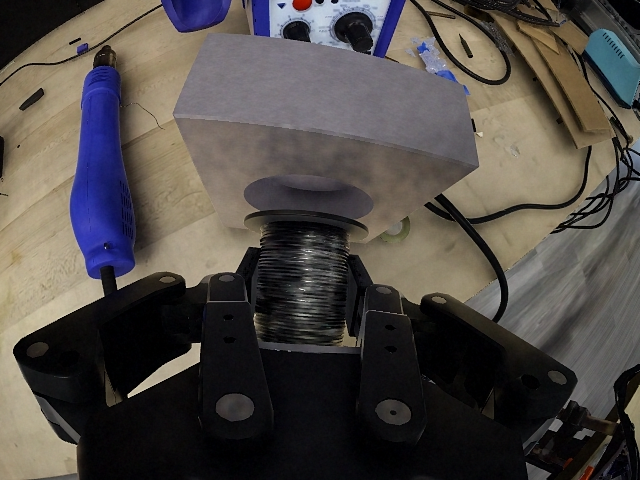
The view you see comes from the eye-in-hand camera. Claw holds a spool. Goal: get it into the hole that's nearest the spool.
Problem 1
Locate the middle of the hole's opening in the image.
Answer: (308, 203)

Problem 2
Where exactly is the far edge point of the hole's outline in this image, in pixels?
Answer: (306, 222)

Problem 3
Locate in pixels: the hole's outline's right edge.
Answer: (371, 210)

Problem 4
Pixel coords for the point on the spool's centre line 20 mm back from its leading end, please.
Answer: (302, 272)

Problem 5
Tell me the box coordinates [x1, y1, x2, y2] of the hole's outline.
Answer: [243, 174, 373, 223]

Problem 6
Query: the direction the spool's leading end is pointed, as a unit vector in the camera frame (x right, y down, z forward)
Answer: [0.08, -0.98, 0.18]

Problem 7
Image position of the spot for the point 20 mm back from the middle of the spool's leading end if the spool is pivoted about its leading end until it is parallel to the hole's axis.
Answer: (302, 272)

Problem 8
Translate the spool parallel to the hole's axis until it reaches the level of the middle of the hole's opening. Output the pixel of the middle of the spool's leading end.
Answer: (308, 203)

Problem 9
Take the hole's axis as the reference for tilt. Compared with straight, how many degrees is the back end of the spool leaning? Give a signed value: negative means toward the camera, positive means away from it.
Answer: +3°

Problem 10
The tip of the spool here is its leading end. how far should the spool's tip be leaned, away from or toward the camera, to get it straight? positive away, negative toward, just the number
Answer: +3°

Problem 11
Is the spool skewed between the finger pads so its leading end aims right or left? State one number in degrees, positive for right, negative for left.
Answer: 1
